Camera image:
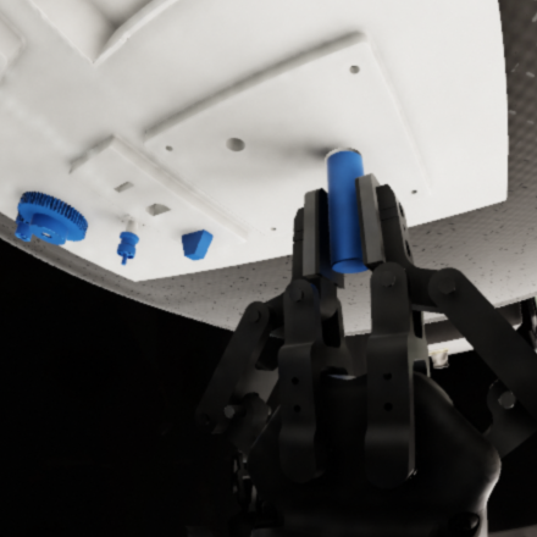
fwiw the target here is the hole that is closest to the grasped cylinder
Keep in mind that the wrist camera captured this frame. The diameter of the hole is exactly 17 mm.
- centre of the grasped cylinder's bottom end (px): (344,161)
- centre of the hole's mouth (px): (343,159)
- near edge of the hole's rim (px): (342,147)
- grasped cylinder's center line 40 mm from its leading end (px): (351,244)
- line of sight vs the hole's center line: 52°
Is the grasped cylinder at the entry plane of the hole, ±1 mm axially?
no
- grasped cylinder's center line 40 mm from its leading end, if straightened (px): (351,244)
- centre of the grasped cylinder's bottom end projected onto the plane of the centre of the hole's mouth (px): (343,154)
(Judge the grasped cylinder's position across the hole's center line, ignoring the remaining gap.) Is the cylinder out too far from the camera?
No
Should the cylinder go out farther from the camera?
Yes
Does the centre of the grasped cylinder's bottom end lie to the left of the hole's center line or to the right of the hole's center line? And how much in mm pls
right, 0.5 mm
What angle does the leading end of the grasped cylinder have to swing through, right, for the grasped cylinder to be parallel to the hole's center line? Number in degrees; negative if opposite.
0
